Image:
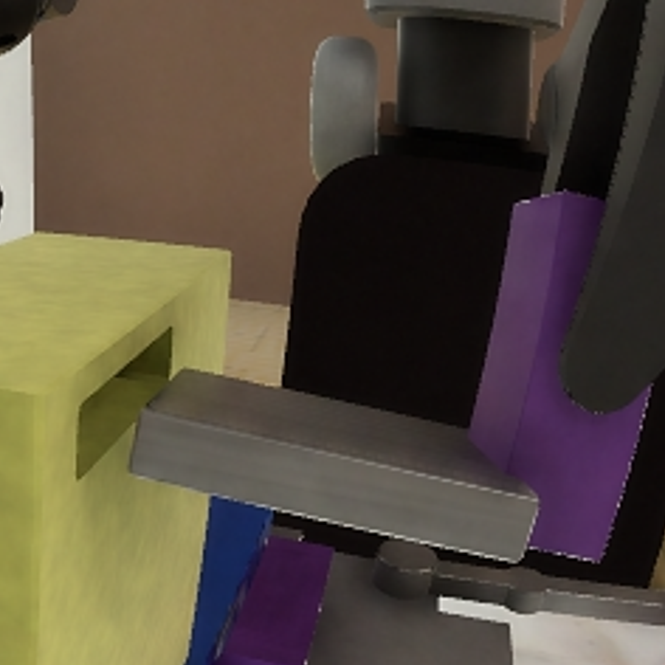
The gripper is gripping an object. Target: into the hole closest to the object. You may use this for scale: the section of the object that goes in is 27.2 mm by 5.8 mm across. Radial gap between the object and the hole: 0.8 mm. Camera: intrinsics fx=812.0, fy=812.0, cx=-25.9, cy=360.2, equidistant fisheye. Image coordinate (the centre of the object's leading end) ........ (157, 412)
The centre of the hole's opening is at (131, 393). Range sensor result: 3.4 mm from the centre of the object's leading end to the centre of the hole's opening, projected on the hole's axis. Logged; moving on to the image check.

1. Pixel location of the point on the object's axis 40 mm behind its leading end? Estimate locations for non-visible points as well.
(548, 499)

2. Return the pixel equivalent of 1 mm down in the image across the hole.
10.1

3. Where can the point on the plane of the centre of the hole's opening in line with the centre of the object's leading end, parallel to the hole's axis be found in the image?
(123, 406)

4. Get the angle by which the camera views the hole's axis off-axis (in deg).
73°

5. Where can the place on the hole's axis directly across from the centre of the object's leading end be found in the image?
(164, 398)

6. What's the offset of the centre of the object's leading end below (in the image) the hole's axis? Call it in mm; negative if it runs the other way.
+1.4

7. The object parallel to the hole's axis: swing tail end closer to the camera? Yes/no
yes

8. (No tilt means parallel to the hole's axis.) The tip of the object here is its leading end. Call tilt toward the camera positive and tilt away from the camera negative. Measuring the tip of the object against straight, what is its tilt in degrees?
+8°

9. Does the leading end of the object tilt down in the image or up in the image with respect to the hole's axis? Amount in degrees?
up, 3°

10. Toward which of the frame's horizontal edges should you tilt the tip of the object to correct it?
Toward the bottom edge

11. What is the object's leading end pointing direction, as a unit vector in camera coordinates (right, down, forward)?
[-0.92, -0.21, 0.34]

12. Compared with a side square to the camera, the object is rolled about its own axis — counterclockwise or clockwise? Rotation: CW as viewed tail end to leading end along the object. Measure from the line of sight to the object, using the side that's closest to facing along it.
counterclockwise

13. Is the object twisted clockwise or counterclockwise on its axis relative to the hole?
clockwise

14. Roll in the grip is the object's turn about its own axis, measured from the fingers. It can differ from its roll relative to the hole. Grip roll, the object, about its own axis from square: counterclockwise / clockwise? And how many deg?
counterclockwise, 1°
